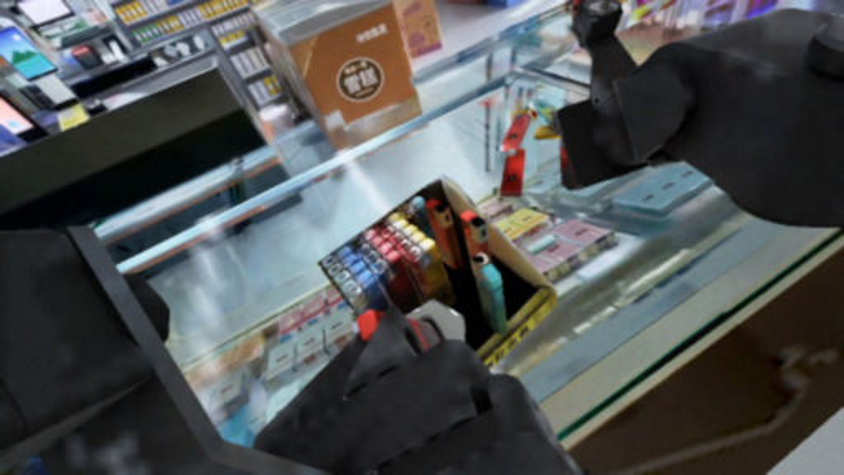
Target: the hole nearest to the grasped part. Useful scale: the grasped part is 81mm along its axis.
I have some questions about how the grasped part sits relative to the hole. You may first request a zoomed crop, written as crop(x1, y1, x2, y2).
crop(350, 250, 520, 420)
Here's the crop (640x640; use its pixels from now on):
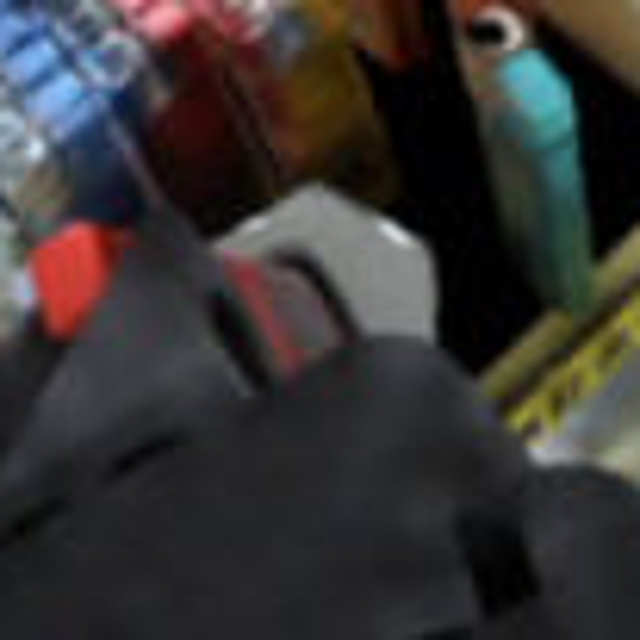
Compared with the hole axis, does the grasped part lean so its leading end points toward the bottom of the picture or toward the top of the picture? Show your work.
Leading end at (311, 338)
50 mm back along its center line: (191, 330)
If it were straight, that would be at (298, 402)
The difference has a component of 66.6 px toward the top of the picture
At about 7.88 px/mm, that's 66.6 / 7.88 = 8.5 mm
Its rear end leans asin(8.5 / 50) = 10° that way, so its leading end points toward the bottom of the picture
So: Down
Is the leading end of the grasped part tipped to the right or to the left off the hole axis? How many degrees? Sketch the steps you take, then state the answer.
Leading end at (311, 338)
50 mm back along its center line: (191, 330)
If it were straight, that would be at (298, 402)
The difference has a component of 108.9 px to the left
At about 7.56 px/mm, that's 108.9 / 7.56 = 14.4 mm
Its rear end leans asin(14.4 / 50) = 17° that way, so its leading end points to the right
So: 17° right
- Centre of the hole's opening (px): (312, 332)
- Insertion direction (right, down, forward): [0.07, 0.14, 0.99]
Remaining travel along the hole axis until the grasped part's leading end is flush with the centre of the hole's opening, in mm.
Unclear when looking along the axis: probably 0 to 16 mm. A look from the side would settle it.
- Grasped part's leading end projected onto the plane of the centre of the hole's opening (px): (312, 333)
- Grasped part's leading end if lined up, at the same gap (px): (311, 337)
